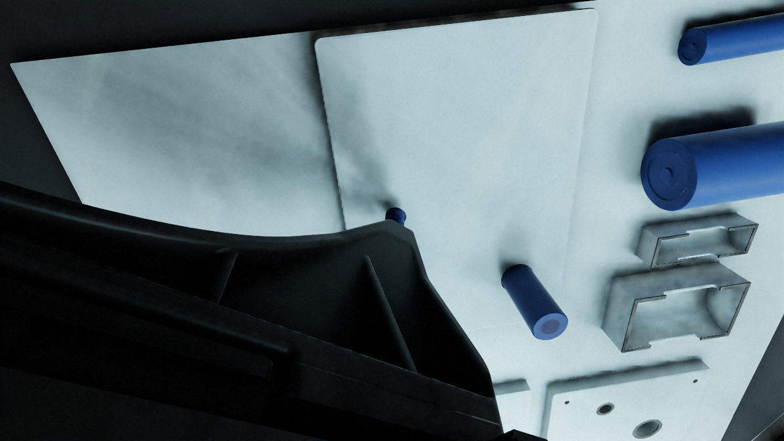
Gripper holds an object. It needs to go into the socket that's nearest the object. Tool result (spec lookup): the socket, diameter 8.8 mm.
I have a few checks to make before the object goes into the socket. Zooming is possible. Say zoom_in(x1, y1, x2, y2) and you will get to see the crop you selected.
zoom_in(350, 150, 450, 250)
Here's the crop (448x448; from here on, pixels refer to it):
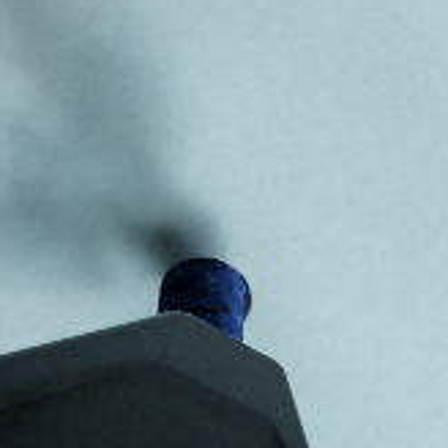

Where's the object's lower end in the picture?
[202, 290]

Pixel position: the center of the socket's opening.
[206, 302]

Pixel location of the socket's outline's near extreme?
[195, 262]

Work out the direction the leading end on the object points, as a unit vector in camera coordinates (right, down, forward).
[0.05, -0.60, 0.80]

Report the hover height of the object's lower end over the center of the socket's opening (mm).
4.2 mm

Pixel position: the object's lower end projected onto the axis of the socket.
[211, 321]

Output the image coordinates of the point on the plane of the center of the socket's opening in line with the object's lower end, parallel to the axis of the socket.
[197, 271]

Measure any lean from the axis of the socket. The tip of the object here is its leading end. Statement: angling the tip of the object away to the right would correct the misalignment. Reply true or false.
false

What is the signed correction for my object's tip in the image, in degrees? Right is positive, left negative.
-11°

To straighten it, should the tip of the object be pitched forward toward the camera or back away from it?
The tip should be pitched back away from the camera.

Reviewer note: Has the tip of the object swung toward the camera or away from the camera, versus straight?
The tip has swung 7° toward the camera.

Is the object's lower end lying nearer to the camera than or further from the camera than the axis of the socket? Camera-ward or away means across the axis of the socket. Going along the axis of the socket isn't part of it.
nearer

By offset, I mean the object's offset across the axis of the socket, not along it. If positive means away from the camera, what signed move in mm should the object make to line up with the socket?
+3.5 mm
